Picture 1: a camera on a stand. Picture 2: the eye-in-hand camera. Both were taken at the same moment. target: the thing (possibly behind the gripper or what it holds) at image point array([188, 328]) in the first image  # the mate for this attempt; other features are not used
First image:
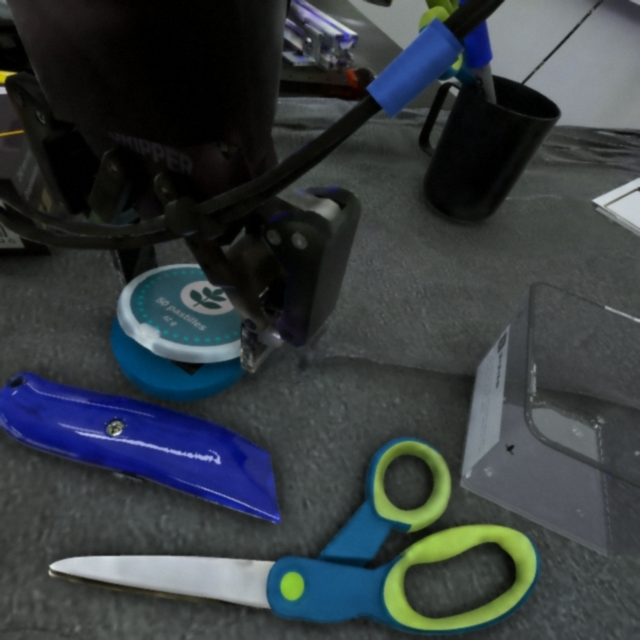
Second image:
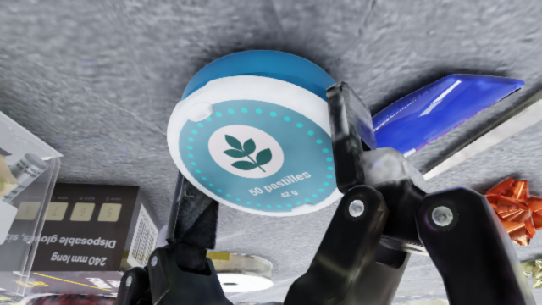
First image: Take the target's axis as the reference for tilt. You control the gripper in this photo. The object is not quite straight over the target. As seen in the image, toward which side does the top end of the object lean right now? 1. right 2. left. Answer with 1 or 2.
1
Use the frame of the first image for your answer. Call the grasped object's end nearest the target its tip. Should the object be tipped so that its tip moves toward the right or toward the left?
Its tip should move toward the right.
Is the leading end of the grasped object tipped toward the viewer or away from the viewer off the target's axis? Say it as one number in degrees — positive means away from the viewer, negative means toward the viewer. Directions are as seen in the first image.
-10
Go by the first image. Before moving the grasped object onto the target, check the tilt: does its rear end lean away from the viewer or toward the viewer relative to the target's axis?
away
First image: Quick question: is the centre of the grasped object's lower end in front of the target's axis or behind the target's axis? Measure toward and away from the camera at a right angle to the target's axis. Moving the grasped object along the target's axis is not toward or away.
behind
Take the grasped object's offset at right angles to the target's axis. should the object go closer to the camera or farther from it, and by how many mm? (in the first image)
closer to the camera, 0.9 mm
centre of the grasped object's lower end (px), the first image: (198, 310)
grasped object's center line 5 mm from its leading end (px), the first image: (199, 303)
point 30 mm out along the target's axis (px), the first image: (185, 291)
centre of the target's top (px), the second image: (262, 139)
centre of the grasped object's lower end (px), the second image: (261, 156)
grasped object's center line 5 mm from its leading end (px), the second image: (258, 165)
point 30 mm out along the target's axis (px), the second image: (261, 198)
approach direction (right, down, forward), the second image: [0.00, -0.82, 0.58]
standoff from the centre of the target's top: 13.6 mm
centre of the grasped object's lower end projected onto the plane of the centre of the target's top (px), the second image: (261, 130)
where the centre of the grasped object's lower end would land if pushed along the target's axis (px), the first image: (199, 326)
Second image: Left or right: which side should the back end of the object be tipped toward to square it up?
Right
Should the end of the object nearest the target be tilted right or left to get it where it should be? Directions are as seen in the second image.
left
